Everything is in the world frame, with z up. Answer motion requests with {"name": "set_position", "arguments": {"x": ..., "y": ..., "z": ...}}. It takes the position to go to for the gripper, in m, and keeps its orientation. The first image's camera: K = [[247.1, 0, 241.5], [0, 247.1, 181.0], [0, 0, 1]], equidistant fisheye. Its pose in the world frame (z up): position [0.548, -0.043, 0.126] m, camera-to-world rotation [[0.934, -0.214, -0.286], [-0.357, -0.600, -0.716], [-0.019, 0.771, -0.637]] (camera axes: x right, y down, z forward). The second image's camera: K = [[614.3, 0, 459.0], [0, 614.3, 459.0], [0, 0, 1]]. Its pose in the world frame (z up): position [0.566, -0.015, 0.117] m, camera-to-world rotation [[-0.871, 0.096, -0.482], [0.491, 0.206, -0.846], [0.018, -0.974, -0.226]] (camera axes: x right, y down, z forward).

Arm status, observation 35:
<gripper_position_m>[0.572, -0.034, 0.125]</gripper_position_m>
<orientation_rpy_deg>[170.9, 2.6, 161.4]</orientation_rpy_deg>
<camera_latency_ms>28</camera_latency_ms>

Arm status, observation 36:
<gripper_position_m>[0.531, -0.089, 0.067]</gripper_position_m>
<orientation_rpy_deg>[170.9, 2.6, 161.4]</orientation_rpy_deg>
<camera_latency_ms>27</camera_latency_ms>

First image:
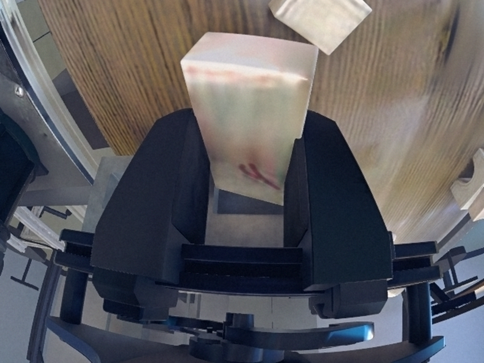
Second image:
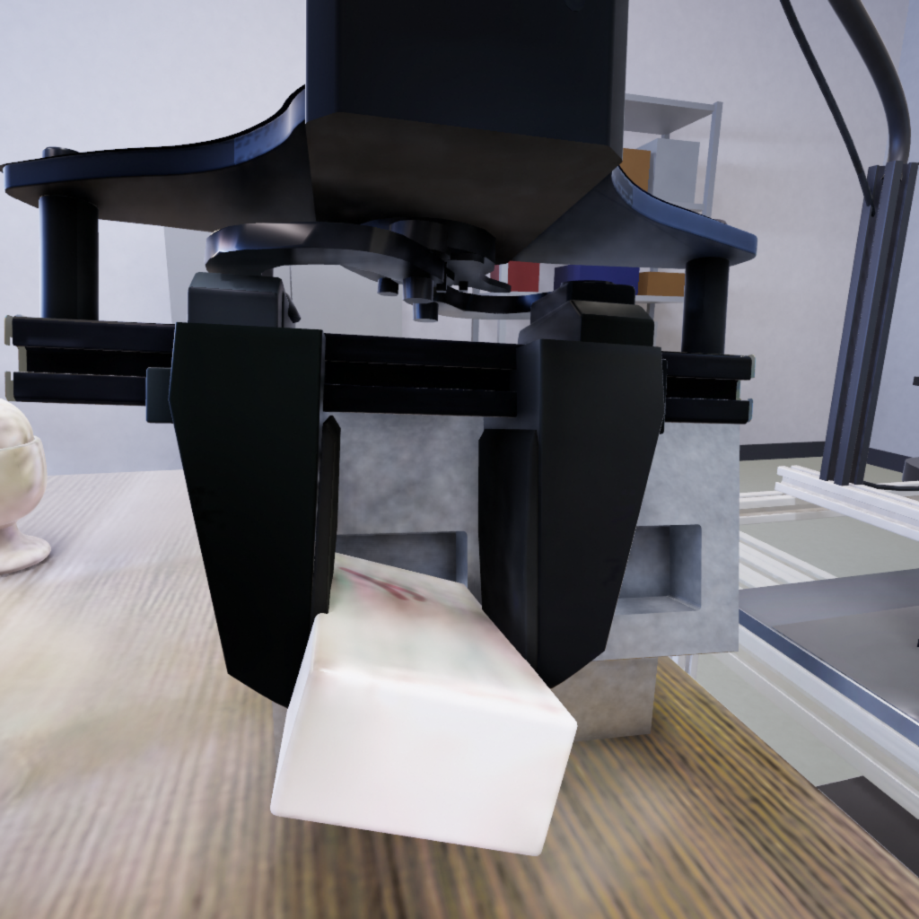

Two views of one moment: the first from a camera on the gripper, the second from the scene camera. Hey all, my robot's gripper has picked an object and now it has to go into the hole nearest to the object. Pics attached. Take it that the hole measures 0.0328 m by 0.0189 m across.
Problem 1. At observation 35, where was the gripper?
[0.572, -0.034, 0.125]
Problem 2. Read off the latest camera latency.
27 ms
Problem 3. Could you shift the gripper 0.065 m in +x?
{"name": "set_position", "arguments": {"x": 0.596, "y": -0.089, "z": 0.067}}
